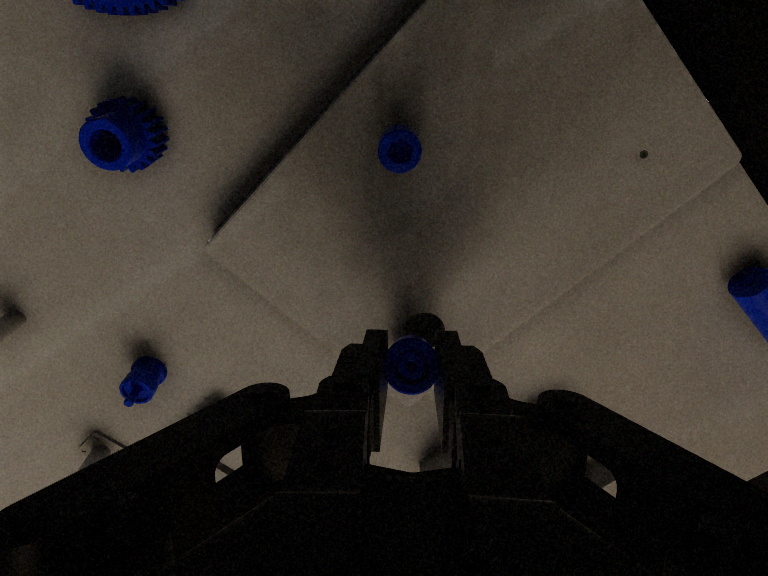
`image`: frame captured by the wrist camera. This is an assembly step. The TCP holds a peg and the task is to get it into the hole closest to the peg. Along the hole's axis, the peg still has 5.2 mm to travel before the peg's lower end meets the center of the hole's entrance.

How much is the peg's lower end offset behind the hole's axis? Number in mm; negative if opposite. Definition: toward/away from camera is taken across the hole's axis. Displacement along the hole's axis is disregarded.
7
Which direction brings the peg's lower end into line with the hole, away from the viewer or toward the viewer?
Toward
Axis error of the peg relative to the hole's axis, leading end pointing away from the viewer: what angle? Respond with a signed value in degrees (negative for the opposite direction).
33
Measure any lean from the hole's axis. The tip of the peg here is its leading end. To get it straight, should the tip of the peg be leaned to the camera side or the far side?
Lean it 33° to the camera side.
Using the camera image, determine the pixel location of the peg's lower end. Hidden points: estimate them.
(411, 355)
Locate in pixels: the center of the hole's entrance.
(422, 331)
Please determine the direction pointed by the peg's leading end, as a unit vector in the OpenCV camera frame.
[0.05, 0.07, 1.00]
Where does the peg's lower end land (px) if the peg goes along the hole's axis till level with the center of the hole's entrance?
(410, 347)
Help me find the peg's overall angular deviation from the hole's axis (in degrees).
33°
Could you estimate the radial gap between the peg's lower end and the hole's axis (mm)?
9 mm
